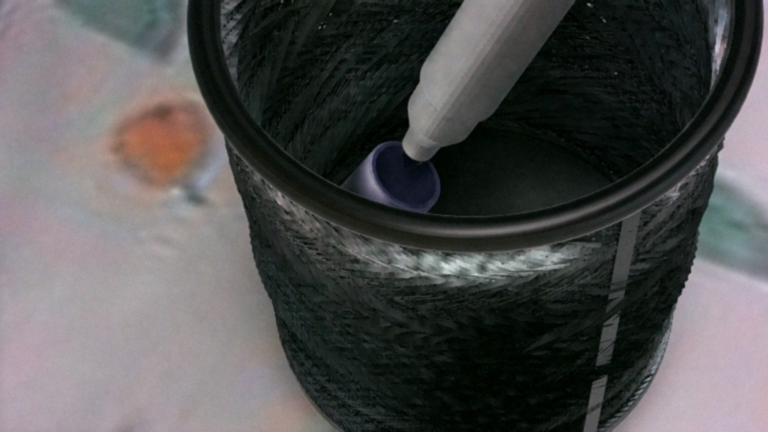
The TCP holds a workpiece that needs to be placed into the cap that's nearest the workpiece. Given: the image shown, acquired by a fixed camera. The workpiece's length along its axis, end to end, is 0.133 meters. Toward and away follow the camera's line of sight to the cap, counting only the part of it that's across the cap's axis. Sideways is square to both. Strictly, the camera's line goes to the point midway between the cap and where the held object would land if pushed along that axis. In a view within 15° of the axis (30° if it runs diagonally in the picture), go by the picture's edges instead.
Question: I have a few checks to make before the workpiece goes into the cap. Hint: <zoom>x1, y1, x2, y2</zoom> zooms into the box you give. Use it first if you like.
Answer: <zoom>320, 60, 500, 240</zoom>
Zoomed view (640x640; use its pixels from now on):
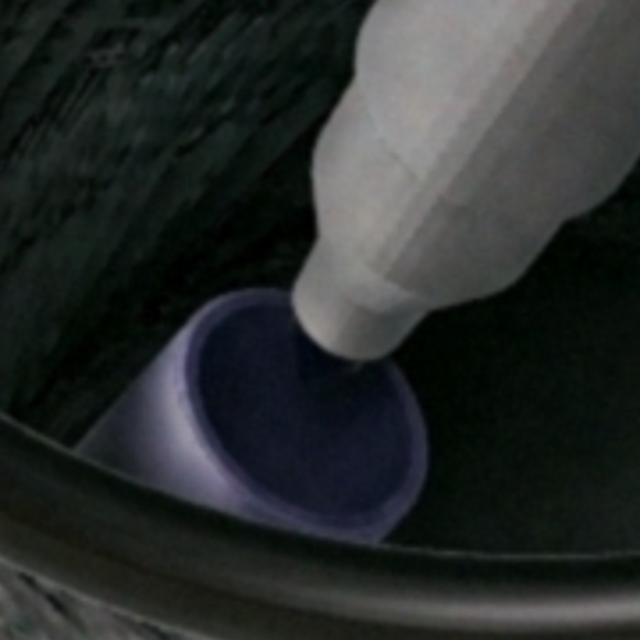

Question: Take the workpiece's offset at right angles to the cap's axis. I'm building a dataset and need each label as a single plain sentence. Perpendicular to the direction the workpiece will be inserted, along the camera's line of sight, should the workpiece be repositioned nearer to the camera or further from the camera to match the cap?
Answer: It should be repositioned further from the camera.

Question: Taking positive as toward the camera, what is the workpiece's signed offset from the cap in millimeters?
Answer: +1 mm

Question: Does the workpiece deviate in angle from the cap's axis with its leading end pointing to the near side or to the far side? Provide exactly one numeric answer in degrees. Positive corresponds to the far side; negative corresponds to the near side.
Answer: 7

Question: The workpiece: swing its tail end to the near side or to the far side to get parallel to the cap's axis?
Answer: far side

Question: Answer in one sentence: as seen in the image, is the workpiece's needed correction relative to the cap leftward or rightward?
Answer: Its needed correction is rightward.

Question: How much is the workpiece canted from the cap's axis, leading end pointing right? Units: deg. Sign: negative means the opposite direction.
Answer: 6

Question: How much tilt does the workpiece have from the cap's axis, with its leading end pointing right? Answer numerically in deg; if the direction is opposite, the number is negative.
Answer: 6

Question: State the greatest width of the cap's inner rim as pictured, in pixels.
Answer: 250 px

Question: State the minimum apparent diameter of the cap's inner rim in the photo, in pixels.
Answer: 173 px

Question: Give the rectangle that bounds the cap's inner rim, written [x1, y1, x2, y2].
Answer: [197, 304, 412, 515]

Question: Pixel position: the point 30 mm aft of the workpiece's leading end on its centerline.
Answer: (525, 53)

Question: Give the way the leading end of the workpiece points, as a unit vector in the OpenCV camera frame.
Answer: [-0.35, 0.50, 0.79]

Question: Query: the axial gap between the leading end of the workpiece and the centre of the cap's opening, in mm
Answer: 3 mm

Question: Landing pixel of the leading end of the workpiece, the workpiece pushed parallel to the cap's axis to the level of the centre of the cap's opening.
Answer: (276, 402)

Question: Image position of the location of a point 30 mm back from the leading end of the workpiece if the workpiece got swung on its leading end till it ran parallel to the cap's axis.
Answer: (603, 60)

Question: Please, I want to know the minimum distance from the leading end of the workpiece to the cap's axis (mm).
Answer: 2 mm

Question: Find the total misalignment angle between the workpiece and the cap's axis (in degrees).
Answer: 9°
